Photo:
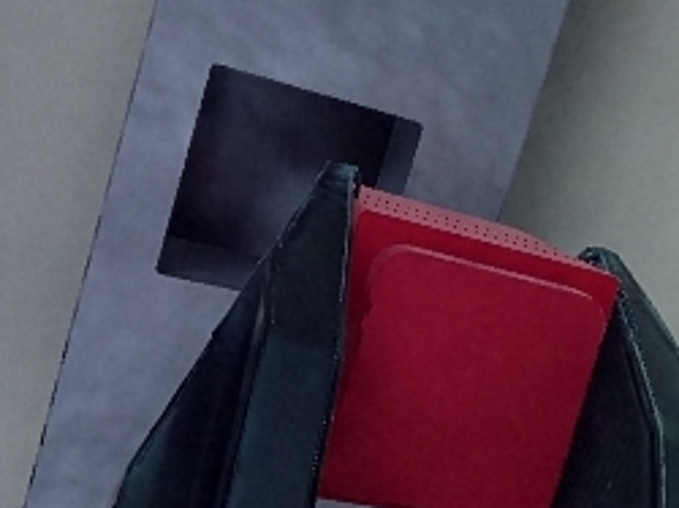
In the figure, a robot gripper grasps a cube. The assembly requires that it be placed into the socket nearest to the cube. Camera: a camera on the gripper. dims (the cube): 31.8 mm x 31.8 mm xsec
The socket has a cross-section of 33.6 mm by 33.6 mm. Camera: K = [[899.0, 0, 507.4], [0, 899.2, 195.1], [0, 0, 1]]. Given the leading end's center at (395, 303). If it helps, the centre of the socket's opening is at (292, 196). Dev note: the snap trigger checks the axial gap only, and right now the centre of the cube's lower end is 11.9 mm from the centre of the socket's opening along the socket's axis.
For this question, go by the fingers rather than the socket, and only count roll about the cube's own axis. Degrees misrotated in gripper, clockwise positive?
-2°

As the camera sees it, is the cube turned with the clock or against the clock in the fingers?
against

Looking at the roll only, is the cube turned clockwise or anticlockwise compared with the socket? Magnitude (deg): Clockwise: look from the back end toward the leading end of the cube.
1° clockwise

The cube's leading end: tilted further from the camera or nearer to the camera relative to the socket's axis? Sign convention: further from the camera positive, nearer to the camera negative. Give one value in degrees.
5

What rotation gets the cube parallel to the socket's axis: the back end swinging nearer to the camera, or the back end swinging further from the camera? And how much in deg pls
5° further

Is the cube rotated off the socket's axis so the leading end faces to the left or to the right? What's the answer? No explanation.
Left

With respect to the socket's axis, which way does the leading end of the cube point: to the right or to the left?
Left

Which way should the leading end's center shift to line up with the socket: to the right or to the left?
Left

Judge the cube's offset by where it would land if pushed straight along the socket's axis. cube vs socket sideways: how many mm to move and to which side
7.9 mm, left

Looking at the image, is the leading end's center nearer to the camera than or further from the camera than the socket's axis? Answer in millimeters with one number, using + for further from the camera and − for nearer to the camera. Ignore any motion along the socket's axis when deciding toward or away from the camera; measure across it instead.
18.7

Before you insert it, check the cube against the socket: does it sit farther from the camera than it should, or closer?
Farther
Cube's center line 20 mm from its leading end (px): (423, 338)
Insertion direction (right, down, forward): [-0.29, -0.21, 0.94]
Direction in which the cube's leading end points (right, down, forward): [-0.30, -0.12, 0.95]
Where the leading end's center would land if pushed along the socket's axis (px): (383, 280)
